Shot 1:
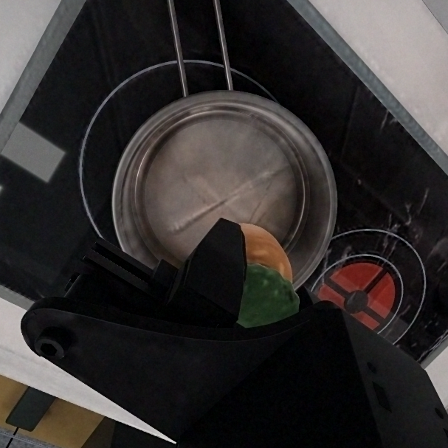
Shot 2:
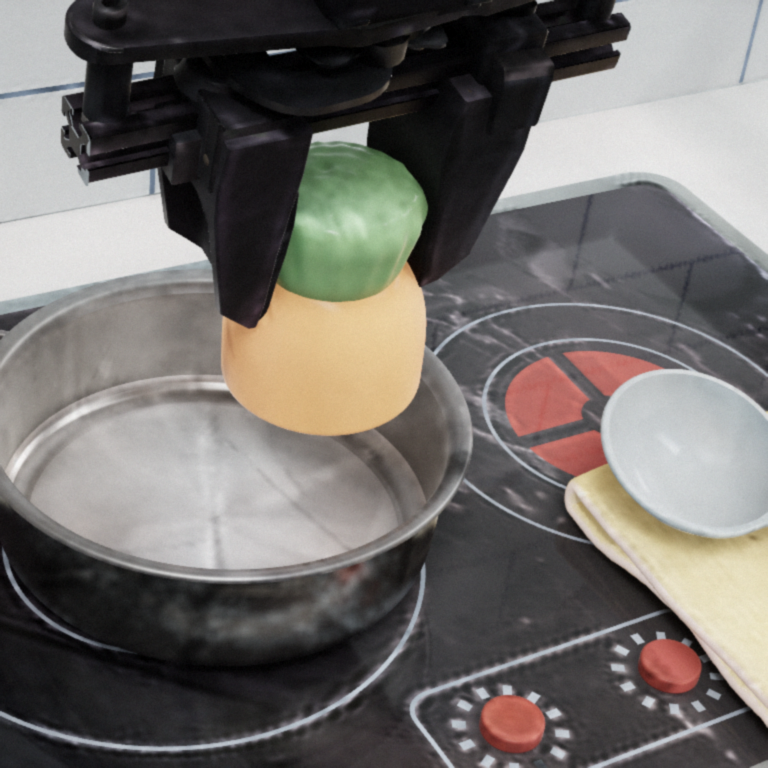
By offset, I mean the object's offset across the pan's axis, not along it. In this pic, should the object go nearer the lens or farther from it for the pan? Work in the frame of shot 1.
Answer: Nearer

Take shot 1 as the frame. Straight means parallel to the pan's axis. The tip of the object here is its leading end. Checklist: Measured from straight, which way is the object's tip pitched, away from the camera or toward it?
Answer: The tip is pitched 2° away from the camera.

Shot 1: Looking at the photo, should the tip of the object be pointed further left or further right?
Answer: It should be pointed further left.

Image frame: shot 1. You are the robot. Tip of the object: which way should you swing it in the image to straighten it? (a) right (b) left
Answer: b
